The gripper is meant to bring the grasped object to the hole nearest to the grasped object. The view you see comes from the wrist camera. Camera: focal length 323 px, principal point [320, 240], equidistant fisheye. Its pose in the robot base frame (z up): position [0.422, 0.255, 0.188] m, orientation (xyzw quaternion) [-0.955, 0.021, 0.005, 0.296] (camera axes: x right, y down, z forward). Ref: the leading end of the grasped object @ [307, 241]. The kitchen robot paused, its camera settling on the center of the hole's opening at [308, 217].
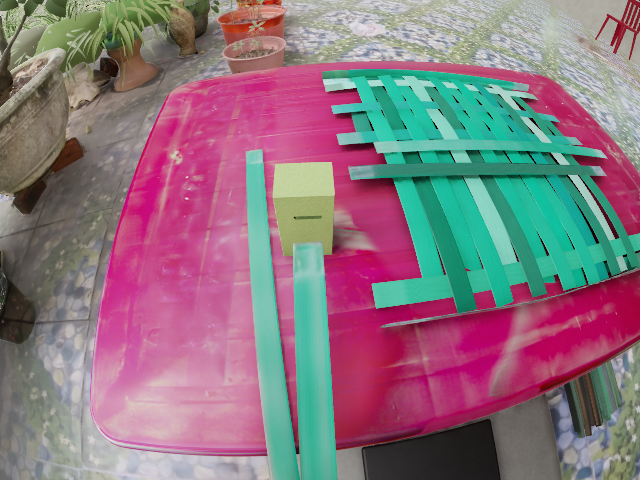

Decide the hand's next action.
Swing the grasped object's rear end 4° nearer to the camera, pivoting on its leading end. Shift the grasped object 6.5 mm further from the camera. Then slide it straight in.
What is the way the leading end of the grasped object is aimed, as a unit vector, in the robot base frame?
[-0.01, 1.00, 0.07]
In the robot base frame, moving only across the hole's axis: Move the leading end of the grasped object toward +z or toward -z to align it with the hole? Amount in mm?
-z, 6.5 mm
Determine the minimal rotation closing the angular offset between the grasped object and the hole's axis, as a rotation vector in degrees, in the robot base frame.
[-4, 0, -1]
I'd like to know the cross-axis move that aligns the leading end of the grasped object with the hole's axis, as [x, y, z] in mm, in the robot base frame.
[0.3, 0.0, -6.5]
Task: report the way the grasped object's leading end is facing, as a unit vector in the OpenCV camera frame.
[-0.05, -0.86, 0.51]
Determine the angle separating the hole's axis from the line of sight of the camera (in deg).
51°
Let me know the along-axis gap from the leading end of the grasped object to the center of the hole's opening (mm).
21.3 mm
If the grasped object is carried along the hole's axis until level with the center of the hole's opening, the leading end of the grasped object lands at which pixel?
[307, 210]
